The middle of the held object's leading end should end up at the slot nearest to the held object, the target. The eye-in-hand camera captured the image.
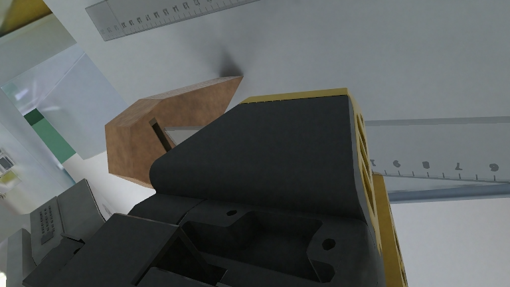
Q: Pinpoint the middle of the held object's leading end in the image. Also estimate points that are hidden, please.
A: (177, 146)
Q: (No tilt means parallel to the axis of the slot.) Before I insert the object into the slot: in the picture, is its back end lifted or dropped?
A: Lifted
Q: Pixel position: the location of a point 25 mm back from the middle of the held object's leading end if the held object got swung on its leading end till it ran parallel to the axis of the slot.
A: (210, 150)
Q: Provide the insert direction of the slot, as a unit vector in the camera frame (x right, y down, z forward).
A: [-0.79, -0.07, 0.62]
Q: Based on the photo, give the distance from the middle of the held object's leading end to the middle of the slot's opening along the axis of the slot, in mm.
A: 1 mm
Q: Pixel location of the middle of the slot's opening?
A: (167, 146)
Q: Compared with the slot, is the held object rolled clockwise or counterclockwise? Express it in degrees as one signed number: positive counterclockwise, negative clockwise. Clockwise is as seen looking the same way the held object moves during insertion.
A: 8
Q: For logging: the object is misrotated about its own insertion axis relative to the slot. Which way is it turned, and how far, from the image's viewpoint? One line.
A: counterclockwise 8 degrees
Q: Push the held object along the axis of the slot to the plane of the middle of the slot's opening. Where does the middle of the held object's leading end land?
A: (176, 146)
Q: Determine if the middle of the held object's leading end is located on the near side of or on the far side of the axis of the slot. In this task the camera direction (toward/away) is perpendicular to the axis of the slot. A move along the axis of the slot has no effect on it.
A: far side
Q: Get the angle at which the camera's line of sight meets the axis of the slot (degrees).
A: 39°
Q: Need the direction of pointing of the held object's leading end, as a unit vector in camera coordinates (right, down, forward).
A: [-0.79, -0.01, 0.61]
